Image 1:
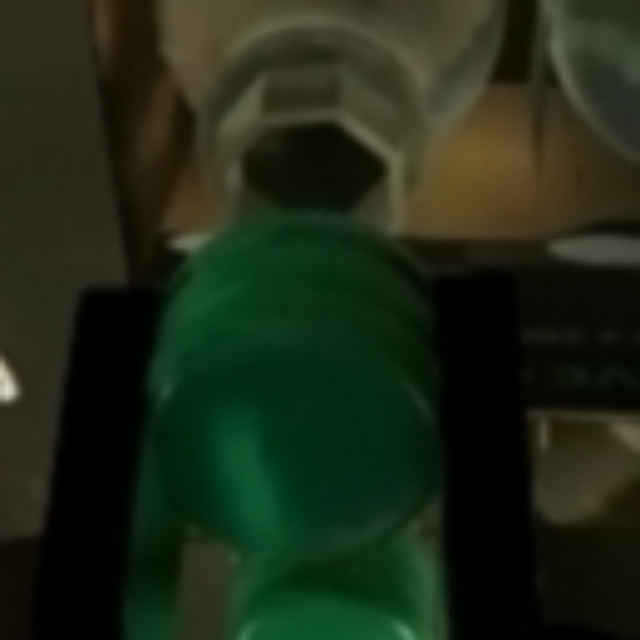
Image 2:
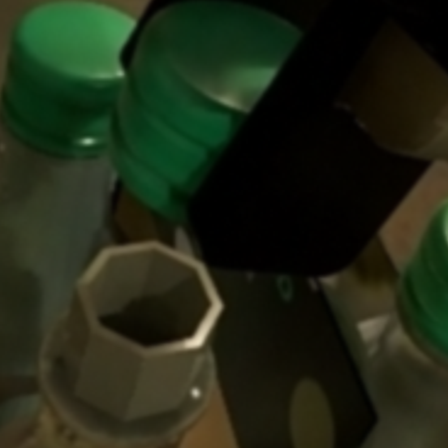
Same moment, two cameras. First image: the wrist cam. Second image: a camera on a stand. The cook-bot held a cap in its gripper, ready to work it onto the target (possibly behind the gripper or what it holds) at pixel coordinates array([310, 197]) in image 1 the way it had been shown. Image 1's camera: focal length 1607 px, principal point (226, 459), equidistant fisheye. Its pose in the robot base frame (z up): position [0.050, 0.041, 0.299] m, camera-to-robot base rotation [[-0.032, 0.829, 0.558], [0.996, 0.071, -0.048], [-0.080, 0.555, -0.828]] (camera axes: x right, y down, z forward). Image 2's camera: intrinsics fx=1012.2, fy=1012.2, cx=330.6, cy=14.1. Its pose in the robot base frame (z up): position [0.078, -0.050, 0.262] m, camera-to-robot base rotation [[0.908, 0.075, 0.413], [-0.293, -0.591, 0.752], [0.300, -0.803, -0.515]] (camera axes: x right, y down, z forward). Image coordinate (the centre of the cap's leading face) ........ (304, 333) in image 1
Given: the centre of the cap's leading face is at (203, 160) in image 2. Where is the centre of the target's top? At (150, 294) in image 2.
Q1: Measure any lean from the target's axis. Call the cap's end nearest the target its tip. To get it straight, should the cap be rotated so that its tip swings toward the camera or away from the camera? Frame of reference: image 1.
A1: Away from the camera

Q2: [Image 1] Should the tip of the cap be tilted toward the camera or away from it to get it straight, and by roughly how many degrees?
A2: Away from the camera, 4.0°

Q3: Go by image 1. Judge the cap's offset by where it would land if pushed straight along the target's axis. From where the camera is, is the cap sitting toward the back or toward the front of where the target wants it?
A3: back

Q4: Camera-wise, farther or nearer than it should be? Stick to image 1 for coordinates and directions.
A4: Farther

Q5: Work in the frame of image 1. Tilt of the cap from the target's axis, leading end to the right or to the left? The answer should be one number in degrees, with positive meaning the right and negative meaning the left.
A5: -0.6

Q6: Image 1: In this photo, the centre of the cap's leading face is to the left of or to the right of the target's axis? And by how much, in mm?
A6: 0.5 mm right

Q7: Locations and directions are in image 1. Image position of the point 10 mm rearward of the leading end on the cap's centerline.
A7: (301, 399)

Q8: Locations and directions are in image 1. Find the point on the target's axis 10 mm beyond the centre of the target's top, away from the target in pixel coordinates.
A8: (306, 240)

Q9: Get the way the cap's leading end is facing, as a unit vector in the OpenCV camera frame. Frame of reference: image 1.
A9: [0.07, -0.61, 0.79]

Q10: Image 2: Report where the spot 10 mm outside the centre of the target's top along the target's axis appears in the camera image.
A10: (165, 245)

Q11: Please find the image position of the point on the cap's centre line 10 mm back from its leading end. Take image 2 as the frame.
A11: (228, 100)

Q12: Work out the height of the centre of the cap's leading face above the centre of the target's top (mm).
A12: 25.2

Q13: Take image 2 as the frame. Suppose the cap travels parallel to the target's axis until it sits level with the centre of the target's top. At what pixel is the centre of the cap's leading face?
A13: (161, 291)

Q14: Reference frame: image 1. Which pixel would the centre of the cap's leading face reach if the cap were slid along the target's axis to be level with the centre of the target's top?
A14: (314, 212)
